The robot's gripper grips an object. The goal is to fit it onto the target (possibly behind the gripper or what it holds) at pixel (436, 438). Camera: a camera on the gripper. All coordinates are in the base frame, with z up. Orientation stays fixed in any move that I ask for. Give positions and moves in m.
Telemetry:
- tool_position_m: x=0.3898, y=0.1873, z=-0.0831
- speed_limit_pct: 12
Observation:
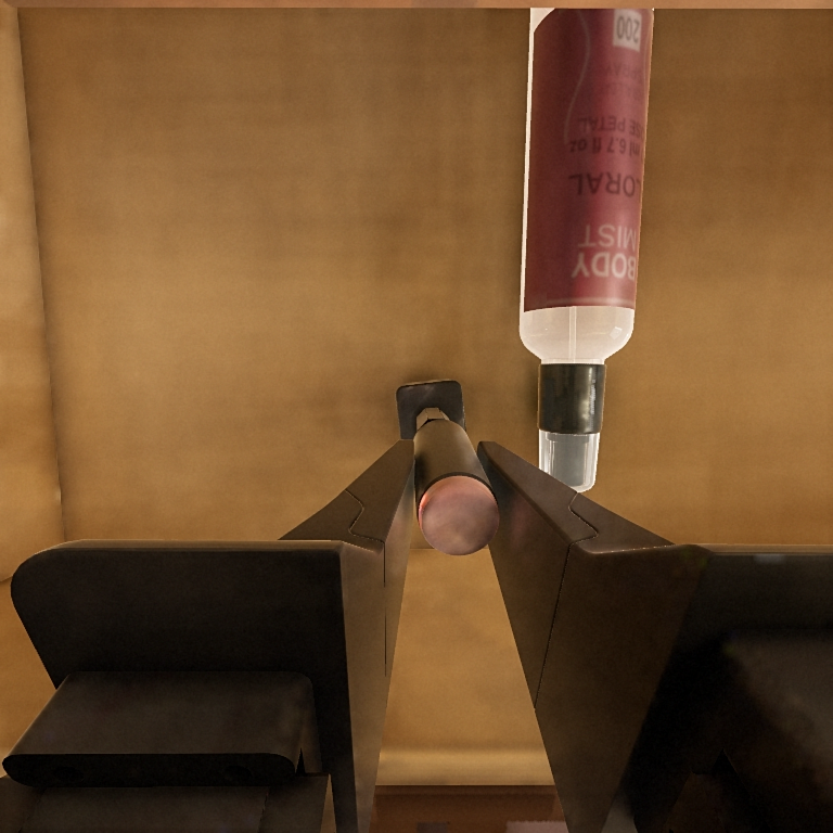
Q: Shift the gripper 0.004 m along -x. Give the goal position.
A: x=0.3858, y=0.1873, z=-0.0831
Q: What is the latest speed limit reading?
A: 12%
